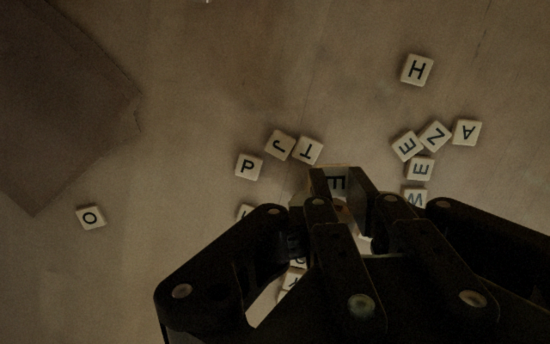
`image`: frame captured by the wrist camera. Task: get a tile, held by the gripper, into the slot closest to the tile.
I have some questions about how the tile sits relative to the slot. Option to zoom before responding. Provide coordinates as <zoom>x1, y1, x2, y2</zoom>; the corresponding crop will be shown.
<zoom>290, 130, 390, 230</zoom>
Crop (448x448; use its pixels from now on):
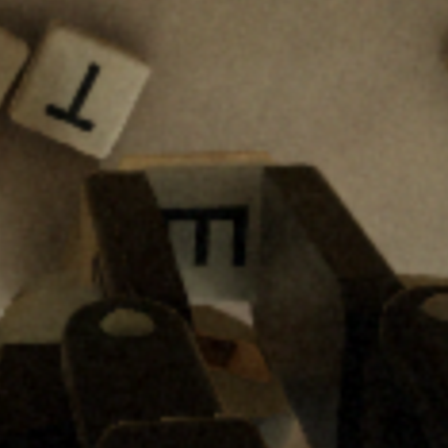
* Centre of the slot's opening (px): (158, 338)
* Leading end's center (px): (192, 300)
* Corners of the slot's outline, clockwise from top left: (68, 303), (237, 342), (252, 375), (75, 333)
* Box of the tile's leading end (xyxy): [117, 290, 268, 309]
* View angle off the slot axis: 68°
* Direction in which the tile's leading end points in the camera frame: [0.04, 0.93, 0.36]
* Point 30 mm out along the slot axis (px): (227, 131)
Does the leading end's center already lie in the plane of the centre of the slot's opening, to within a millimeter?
No
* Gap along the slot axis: 10.6 mm
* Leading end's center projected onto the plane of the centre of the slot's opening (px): (168, 373)
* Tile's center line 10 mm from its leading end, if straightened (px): (217, 227)
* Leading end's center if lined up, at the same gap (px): (182, 268)
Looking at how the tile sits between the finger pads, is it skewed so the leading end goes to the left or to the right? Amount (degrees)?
0°
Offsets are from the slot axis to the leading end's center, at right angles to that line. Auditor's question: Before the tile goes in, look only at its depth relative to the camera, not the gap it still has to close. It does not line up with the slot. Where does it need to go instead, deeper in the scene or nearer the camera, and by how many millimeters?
Deeper in the scene, 10.2 mm
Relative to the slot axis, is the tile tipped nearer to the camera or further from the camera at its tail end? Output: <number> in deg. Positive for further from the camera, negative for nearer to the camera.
-7
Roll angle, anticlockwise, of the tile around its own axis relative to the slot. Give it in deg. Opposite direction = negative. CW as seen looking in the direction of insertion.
0
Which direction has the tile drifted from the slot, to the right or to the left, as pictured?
It has drifted to the right.
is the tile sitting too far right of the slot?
yes
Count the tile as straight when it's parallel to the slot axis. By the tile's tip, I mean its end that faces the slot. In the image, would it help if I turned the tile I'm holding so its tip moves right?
No
